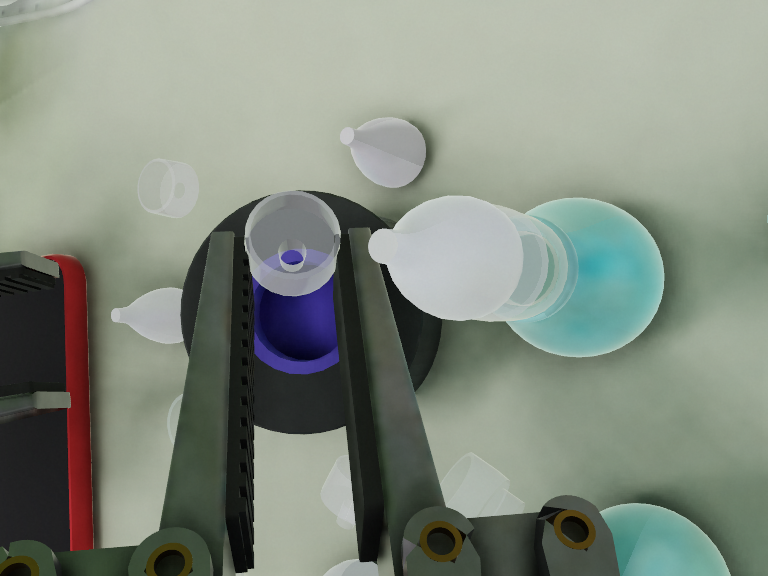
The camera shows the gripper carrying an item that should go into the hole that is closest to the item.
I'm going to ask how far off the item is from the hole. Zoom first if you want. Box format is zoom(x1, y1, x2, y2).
zoom(200, 100, 520, 420)
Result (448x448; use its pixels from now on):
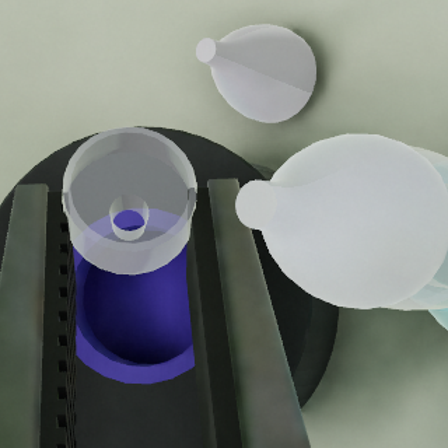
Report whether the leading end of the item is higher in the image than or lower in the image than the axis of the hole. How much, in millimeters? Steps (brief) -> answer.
Leading end at [128, 225], hole at [141, 295]
Gap along the axis ≈ 15.0 mm
Pushed straight in, it lands at [142, 233]
Its miss has a component of 62.1 px toward the top of the picture
Scale that way ≈ 5.75 px/mm
Offset = 62.1 / 5.75 = 10.8 mm
Answer: higher, 10.8 mm
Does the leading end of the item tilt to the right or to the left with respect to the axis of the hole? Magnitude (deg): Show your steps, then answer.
Leading end at [128, 225]
10 mm back along its center line: [129, 203]
If it were straight, that would be at [118, 218]
The difference has a component of 11.0 px to the right
At about 6.66 px/mm, that's 11.0 / 6.66 = 1.7 mm
Its back end leans asin(1.7 / 10) = 10° that way, so its leading end points to the left
Answer: left, 10 degrees
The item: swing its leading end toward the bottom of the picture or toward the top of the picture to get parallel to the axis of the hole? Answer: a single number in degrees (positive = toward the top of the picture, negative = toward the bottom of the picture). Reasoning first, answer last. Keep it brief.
Leading end at [128, 225]
10 mm back along its center line: [129, 203]
If it were straight, that would be at [118, 218]
The difference has a component of 15.4 px toward the top of the picture
At about 6.66 px/mm, that's 15.4 / 6.66 = 2.3 mm
Its back end leans asin(2.3 / 10) = 13° that way, so its leading end points toward the bottom of the picture
Answer: +13
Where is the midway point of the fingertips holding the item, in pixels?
[130, 244]
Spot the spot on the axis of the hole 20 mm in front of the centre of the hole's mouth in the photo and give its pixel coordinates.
[122, 292]
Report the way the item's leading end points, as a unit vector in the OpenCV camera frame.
[-0.13, 0.29, 0.95]
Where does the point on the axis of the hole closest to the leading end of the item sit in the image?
[127, 293]
